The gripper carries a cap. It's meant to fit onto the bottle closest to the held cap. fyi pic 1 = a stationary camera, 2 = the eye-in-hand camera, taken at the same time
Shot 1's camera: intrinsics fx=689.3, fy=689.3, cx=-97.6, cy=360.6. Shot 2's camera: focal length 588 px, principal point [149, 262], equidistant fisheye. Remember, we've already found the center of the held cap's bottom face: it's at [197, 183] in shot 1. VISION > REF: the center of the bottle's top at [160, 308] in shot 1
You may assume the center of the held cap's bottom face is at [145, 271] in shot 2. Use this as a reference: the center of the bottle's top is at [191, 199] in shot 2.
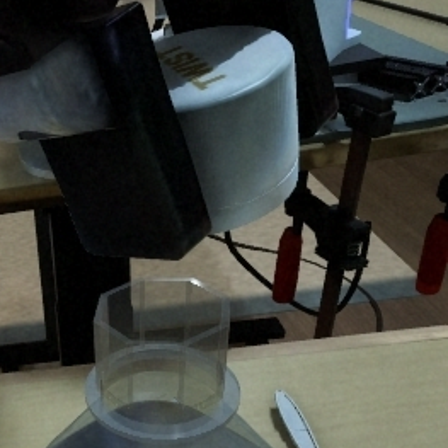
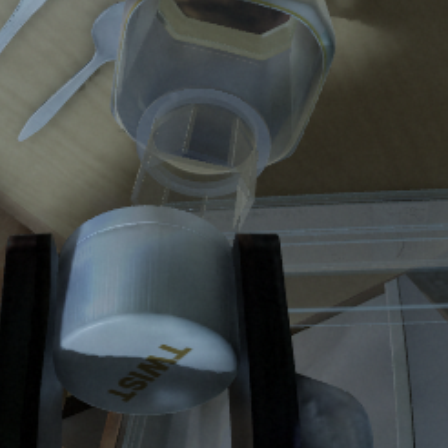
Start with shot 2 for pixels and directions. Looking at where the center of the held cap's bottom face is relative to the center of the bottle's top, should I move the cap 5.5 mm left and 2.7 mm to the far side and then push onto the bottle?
Not yet. That move goes the wrong way. Swing the cap's back end 10 deg left, pivoting on its leading end. Move the cap 5.5 mm right and 2.7 mm to the far side. Then guide it straight on.
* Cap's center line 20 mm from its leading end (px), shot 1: [189, 75]
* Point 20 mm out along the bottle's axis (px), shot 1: [162, 216]
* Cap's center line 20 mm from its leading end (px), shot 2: [144, 365]
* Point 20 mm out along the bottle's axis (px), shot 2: [177, 268]
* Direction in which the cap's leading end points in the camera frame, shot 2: [0.01, -0.73, 0.68]
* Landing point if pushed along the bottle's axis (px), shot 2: [167, 184]
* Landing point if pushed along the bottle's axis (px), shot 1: [191, 302]
